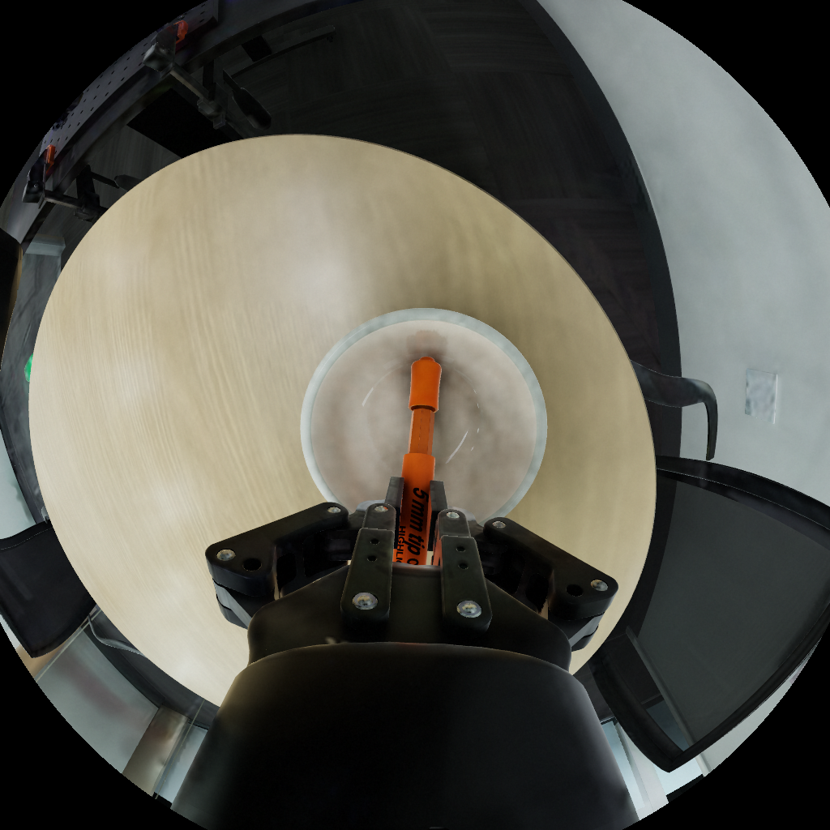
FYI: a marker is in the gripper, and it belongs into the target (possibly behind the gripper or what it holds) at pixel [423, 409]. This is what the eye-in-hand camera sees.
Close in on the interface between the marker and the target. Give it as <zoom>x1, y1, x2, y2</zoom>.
<zoom>350, 360, 470, 480</zoom>
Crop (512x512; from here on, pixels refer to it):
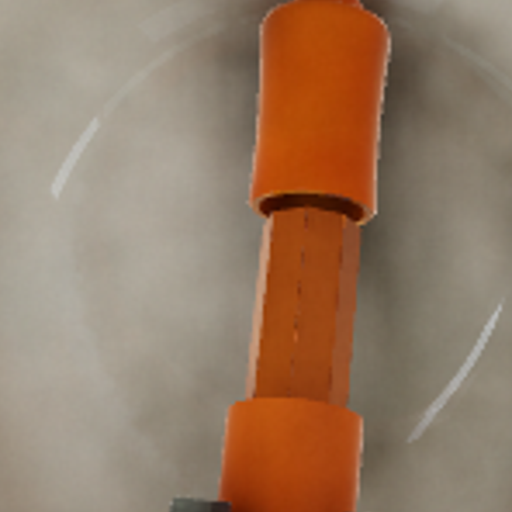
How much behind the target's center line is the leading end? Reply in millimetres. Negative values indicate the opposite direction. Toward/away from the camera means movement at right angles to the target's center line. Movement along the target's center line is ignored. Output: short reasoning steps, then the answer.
Leading end at (312, 227), target at (311, 210)
Gap along the axis ≈ 2.5 mm
Pushed straight in, it lands at (313, 210)
Its miss has a component of 0.3 px toward the viewer
Scale that way ≈ 2.23 px/mm
Offset = 0.3 / 2.23 = 0.1 mm
So: -0.1
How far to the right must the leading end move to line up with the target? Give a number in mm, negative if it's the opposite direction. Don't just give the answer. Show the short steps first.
Leading end at (312, 227), target at (311, 210)
Gap along the axis ≈ 2.5 mm
Pushed straight in, it lands at (313, 210)
Its miss has a component of 1.9 px to the right
Scale that way ≈ 7.26 px/mm
Offset = 1.9 / 7.26 = 0.3 mm
So: -0.3
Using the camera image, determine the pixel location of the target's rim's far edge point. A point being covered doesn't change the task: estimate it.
(310, 226)
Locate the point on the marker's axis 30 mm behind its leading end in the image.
(292, 439)
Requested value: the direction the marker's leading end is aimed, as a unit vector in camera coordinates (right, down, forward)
[0.09, -0.92, 0.39]
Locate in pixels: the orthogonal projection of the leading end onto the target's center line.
(310, 227)
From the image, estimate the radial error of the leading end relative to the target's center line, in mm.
0.3 mm
